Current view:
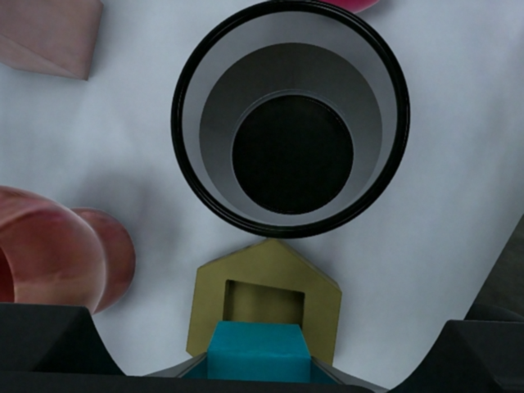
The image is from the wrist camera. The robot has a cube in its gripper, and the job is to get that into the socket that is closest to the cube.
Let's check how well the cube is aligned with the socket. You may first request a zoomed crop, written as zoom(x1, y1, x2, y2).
zoom(170, 193, 370, 393)
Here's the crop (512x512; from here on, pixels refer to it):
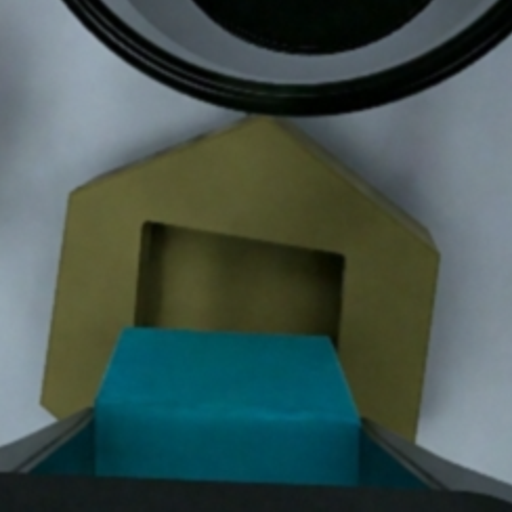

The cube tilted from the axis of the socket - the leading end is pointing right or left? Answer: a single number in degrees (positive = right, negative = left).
-8

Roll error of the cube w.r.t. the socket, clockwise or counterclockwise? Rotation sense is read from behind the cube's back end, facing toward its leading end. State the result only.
Counterclockwise

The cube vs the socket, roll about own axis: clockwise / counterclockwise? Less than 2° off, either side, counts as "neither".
Counterclockwise

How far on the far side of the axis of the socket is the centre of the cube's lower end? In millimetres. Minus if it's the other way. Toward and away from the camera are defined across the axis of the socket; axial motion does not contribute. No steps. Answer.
11.8

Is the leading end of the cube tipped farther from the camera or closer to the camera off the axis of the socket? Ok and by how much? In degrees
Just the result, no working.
Farther, 4°

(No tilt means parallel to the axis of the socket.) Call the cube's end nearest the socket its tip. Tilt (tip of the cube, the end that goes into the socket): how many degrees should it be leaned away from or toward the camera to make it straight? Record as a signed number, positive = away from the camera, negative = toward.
-4°

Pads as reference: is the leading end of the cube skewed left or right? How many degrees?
Left, 2°

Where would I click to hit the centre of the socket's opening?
[234, 332]

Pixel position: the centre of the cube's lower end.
[225, 426]

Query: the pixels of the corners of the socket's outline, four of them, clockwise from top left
[144, 220], [355, 255], [329, 447], [118, 406]

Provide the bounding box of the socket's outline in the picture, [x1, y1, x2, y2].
[118, 220, 355, 447]

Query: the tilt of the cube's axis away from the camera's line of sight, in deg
24°

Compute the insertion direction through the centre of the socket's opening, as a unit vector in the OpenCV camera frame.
[0.11, 0.03, 0.99]

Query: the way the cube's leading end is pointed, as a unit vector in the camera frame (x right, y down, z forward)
[-0.04, 0.05, 1.00]

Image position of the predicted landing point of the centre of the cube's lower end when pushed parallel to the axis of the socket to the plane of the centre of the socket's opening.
[236, 385]

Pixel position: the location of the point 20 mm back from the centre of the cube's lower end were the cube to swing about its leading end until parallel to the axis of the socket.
[212, 477]
